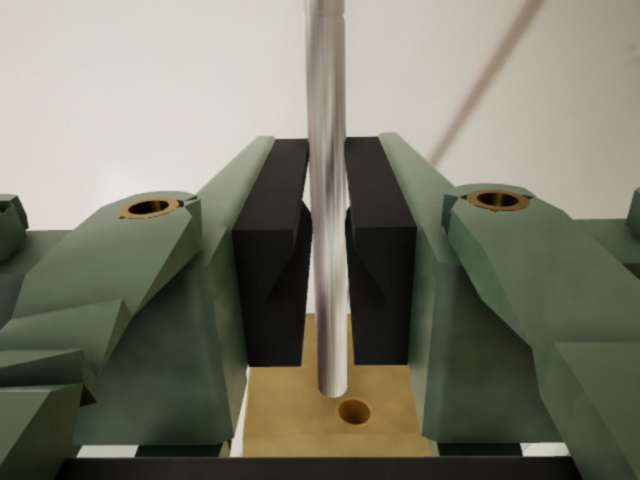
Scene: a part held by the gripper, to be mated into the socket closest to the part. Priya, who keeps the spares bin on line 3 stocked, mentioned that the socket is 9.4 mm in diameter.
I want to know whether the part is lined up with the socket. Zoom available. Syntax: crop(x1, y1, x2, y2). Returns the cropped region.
crop(230, 290, 420, 480)
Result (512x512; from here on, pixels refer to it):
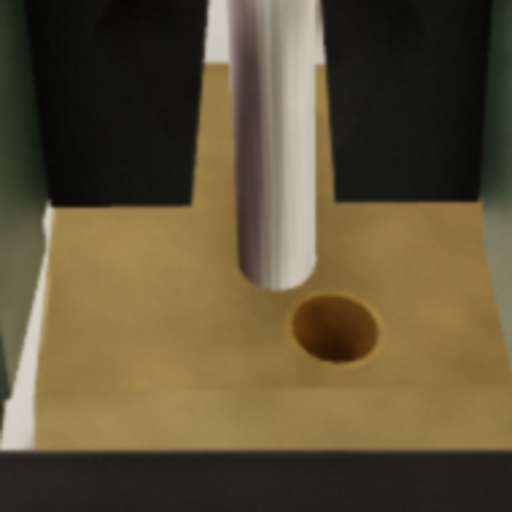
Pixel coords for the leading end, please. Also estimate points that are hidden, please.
(276, 263)
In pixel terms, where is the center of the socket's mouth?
(335, 327)
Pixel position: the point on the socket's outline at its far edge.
(337, 295)
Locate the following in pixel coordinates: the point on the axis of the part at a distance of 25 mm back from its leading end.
(271, 68)
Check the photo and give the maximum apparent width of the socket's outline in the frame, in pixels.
88 px
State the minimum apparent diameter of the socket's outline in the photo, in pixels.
66 px
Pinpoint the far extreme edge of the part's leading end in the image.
(280, 235)
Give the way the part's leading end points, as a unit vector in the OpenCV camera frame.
[0.03, 0.90, 0.44]
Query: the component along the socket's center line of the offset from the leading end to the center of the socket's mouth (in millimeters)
8 mm
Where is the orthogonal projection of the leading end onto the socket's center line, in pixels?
(342, 273)
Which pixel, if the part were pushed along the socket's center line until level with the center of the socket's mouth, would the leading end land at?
(271, 317)
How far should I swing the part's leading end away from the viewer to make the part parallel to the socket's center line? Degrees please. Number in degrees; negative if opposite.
-1
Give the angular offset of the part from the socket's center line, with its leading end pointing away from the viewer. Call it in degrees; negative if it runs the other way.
1
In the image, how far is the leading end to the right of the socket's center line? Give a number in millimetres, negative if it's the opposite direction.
-7
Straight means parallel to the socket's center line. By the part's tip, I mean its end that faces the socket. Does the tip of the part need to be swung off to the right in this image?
No.
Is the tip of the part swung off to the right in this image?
Yes.
